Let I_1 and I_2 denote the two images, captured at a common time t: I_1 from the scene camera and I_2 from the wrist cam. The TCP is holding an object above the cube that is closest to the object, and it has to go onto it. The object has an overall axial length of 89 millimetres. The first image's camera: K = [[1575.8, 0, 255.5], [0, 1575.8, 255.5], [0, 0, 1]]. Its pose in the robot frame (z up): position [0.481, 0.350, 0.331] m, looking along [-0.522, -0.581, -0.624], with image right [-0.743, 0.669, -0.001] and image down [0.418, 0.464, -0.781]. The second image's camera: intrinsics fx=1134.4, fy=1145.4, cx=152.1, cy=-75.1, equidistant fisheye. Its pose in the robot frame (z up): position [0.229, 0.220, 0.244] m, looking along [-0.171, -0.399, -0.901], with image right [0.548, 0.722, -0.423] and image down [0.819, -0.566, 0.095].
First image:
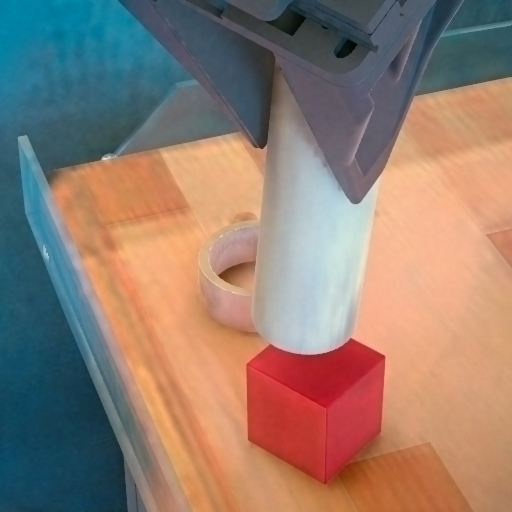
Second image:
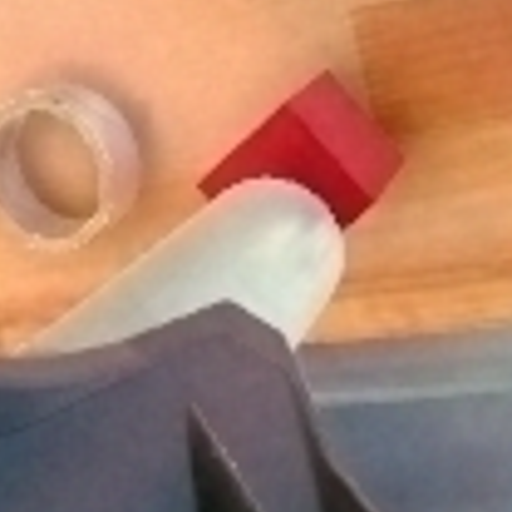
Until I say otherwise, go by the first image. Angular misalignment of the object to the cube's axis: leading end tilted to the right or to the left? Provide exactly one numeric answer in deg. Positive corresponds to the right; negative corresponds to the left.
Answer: -4
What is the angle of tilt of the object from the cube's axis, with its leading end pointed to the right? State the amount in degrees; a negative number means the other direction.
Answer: -4
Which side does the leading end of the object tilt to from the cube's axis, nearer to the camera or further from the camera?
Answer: further
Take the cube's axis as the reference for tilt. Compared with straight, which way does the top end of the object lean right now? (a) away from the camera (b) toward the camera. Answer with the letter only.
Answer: b
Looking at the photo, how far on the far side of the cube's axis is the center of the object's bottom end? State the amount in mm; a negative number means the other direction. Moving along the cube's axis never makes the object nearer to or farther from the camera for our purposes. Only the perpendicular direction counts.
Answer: -5
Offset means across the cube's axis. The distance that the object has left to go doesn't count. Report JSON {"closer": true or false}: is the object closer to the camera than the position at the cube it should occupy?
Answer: {"closer": true}
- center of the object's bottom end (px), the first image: (303, 318)
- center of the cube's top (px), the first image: (316, 359)
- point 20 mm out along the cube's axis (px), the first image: (317, 304)
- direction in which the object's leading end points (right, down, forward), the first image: [-0.07, 0.75, 0.66]
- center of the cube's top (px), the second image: (282, 194)
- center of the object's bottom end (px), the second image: (271, 249)
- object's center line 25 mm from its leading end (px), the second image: (231, 292)
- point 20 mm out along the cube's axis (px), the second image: (249, 227)
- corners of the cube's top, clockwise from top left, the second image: (192, 185), (284, 99), (377, 204), (280, 284)
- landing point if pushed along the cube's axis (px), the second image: (302, 217)
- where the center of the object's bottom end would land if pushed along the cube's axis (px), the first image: (302, 370)
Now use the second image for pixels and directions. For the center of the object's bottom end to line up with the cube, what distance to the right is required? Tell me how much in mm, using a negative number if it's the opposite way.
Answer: -4
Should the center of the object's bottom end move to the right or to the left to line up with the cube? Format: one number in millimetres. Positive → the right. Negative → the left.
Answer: -4
